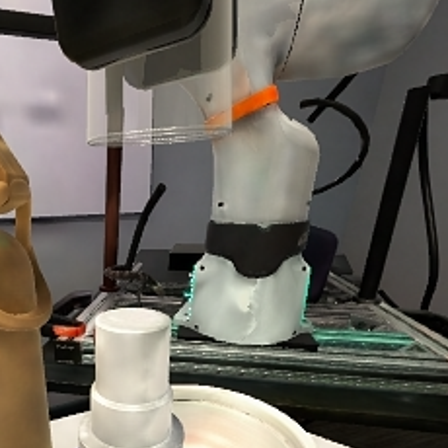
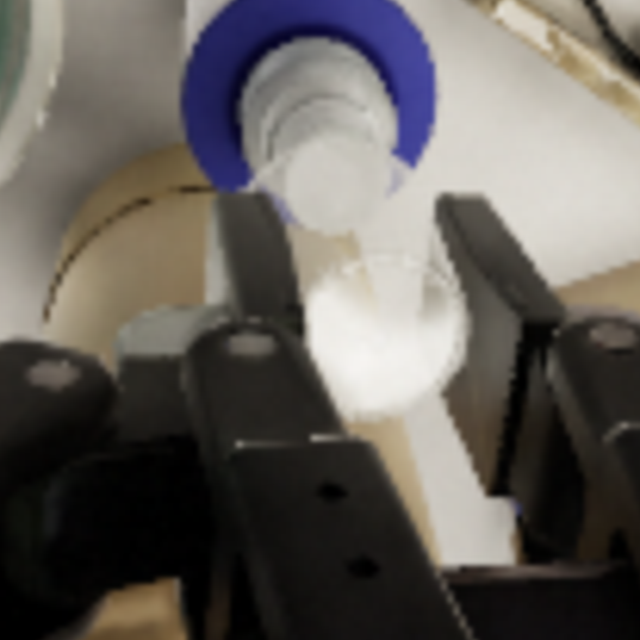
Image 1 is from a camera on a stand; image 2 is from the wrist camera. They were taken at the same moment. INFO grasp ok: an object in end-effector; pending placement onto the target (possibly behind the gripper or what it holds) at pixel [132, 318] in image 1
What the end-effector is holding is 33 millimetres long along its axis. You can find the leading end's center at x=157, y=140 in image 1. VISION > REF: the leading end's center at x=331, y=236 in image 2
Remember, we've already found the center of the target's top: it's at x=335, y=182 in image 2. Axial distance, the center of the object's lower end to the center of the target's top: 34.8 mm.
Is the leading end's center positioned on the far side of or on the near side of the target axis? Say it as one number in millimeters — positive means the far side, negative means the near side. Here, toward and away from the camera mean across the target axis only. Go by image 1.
+2.7

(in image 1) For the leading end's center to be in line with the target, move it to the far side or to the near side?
Near side

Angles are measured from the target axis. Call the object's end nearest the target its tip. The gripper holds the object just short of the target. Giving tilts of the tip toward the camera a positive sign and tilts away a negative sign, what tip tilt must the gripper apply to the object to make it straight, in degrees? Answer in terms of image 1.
+4°
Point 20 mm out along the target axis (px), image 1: x=133, y=224
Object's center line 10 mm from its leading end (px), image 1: x=157, y=74
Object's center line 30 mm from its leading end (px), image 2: x=373, y=328
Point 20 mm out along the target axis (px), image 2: x=347, y=223
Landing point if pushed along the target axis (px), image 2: x=312, y=162
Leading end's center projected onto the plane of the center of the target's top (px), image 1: x=151, y=314

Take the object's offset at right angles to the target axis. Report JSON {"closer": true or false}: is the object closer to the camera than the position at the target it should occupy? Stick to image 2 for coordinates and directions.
{"closer": true}
